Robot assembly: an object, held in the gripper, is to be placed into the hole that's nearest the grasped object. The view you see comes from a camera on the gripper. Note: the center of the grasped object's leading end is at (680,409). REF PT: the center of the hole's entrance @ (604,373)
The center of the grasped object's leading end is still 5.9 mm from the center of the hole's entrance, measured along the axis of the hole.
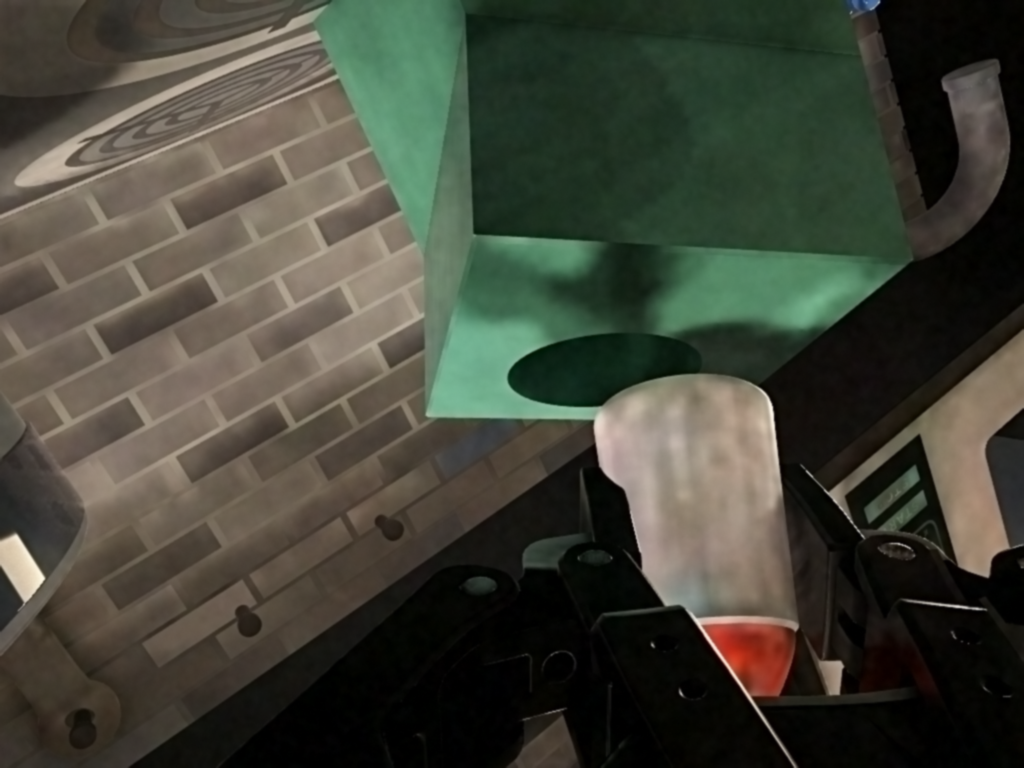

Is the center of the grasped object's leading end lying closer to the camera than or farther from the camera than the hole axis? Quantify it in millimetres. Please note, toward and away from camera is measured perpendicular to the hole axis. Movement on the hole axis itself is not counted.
9.5 mm farther

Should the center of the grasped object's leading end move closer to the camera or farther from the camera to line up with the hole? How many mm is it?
9.5 mm closer

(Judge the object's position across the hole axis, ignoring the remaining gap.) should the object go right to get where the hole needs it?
no

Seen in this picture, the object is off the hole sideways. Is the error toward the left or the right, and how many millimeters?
Toward the right, 14.4 mm

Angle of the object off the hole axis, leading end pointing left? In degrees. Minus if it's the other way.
0

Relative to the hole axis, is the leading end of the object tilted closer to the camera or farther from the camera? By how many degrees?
5 degrees farther
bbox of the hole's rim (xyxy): [508, 332, 702, 407]
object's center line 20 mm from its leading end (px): (692,502)
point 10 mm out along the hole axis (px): (608,421)
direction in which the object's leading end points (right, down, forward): [-0.03, -0.89, 0.45]
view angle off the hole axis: 68 degrees
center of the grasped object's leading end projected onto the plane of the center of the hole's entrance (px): (676,382)
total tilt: 5 degrees
